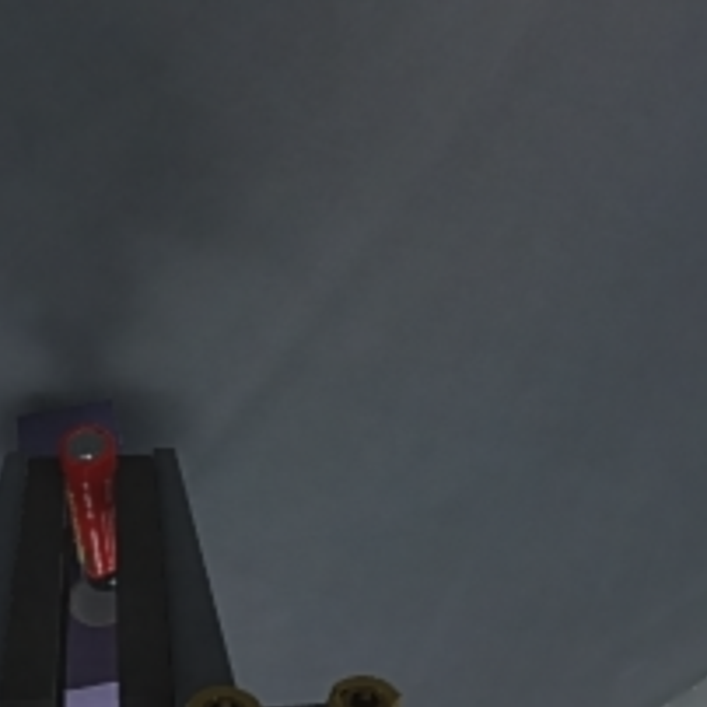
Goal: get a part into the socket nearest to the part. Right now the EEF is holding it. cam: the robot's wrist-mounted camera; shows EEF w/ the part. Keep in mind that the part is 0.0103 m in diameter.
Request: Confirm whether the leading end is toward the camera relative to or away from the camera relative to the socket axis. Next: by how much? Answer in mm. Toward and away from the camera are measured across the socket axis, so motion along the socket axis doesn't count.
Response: away, 5 mm
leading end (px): (106, 575)
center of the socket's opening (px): (99, 599)
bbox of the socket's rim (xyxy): [72, 576, 126, 622]
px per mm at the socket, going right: 4.6
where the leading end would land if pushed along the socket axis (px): (107, 578)
